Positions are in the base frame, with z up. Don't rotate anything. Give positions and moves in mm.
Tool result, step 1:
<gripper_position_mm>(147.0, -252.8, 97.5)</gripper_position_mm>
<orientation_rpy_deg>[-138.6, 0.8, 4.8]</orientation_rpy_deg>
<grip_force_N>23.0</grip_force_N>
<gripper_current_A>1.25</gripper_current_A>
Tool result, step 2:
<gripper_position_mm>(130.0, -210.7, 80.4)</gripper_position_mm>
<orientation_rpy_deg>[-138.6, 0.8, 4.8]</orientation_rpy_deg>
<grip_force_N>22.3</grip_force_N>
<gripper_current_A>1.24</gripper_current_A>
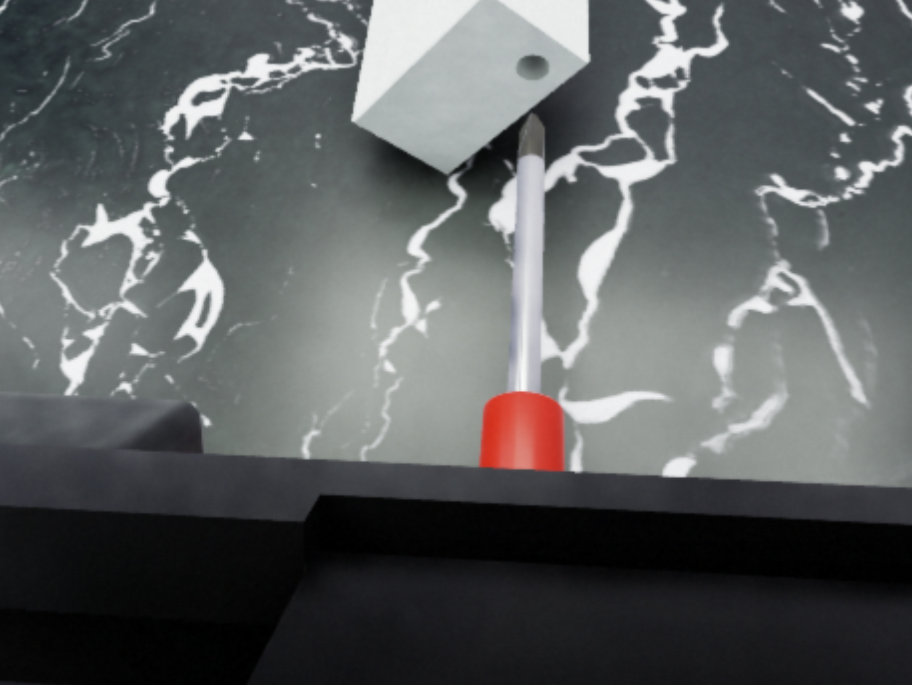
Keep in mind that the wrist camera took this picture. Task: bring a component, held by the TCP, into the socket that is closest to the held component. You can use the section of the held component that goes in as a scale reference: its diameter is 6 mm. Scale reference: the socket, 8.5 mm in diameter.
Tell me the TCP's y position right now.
-210.7
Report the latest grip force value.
22.3 N
